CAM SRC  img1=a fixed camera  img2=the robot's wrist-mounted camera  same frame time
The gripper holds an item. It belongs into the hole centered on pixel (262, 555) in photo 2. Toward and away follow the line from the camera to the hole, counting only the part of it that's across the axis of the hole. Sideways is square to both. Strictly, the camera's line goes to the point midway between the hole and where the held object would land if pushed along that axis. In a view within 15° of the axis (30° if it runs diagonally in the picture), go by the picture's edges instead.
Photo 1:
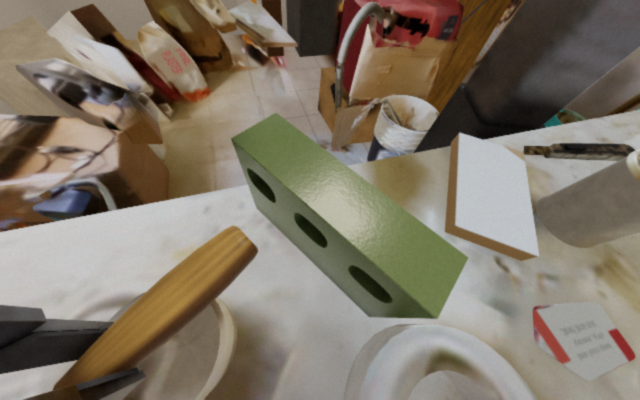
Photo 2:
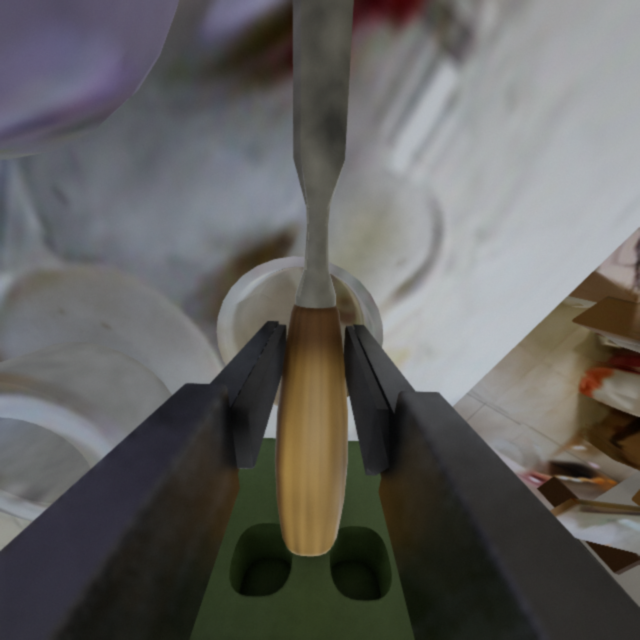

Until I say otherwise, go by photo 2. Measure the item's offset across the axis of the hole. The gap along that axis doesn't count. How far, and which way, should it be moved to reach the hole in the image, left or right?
23.0 mm left

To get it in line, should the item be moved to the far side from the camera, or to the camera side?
To the far side from the camera, 9.9 mm.

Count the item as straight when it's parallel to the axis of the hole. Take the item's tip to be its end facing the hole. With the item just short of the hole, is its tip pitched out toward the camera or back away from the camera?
Out toward the camera
